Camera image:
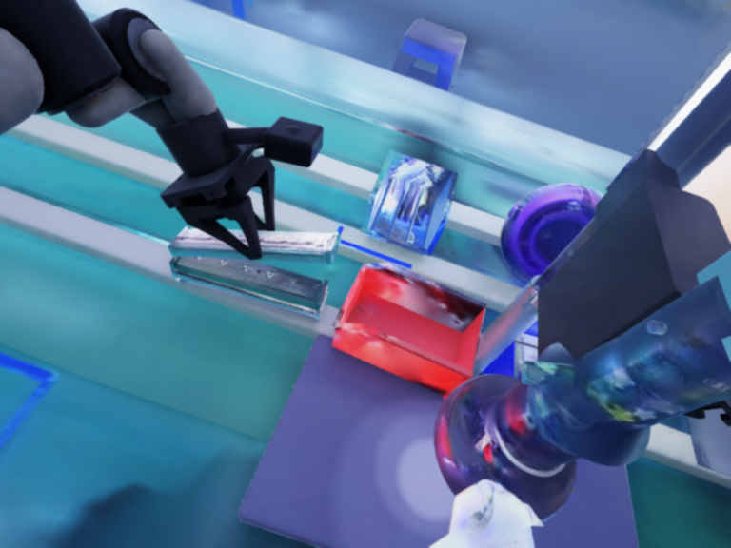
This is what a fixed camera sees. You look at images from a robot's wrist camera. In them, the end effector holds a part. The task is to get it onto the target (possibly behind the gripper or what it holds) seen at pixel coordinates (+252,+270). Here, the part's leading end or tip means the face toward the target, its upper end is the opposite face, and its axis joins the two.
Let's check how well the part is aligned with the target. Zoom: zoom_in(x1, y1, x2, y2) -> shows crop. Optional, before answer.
zoom_in(110, 90, 400, 380)
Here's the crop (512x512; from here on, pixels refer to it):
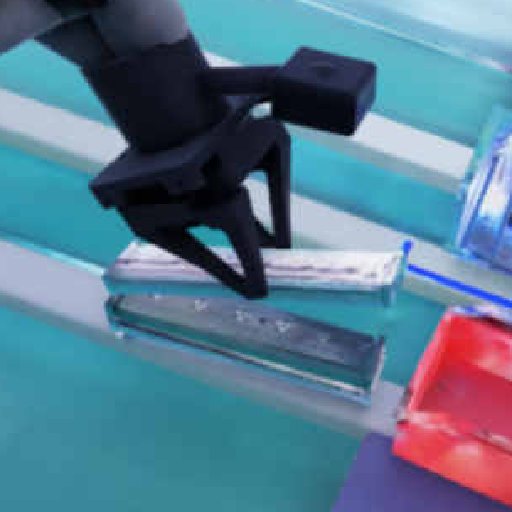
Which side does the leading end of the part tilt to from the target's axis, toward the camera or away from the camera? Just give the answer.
toward
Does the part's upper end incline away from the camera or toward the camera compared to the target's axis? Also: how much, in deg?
away, 15 degrees
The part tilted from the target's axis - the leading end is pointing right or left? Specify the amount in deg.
right, 15 degrees
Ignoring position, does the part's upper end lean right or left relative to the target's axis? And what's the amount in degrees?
left, 15 degrees
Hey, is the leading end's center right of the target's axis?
yes
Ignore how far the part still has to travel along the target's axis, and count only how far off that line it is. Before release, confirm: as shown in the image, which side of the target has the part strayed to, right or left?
Right
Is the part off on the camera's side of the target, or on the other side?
the camera's side
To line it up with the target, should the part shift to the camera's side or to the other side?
the other side
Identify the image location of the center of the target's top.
(251, 319)
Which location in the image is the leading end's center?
(257, 280)
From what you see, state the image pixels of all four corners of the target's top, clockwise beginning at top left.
(143, 268), (376, 336), (363, 372), (120, 302)
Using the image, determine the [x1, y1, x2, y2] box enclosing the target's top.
[120, 268, 376, 372]
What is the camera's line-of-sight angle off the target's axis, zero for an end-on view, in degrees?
37 degrees
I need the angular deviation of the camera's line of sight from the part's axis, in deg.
56 degrees
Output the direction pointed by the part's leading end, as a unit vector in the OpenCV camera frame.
[0.10, 0.75, 0.65]
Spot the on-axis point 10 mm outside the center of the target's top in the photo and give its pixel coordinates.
(251, 310)
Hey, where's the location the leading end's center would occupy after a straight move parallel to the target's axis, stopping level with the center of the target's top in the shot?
(258, 332)
